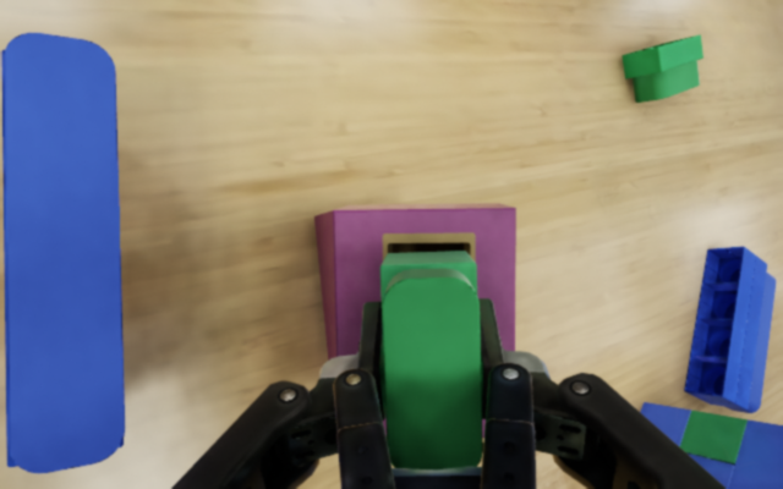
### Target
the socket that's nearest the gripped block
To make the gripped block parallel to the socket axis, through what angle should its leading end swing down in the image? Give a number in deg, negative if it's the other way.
-1
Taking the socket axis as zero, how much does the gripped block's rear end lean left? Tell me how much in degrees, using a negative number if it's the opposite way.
0
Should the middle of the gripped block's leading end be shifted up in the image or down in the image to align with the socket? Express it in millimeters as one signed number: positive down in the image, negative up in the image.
-3.0
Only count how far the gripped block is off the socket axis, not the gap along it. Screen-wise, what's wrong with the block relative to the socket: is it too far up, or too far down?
It's too far down on the screen.
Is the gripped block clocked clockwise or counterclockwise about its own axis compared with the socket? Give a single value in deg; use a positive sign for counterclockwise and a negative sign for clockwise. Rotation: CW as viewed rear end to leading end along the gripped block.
1
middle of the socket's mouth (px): (429, 323)
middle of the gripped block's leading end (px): (428, 331)
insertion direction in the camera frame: [0.05, -0.11, 0.99]
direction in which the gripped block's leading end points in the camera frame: [0.05, -0.09, 0.99]
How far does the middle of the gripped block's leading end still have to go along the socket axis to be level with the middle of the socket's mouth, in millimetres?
Hard to tell when looking along the axis: about 0 to 11 mm. A look from the side would settle it.
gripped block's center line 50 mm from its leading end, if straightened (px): (430, 374)
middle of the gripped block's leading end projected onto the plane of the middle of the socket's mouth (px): (428, 331)
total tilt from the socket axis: 1 degree
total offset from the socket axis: 3.0 mm
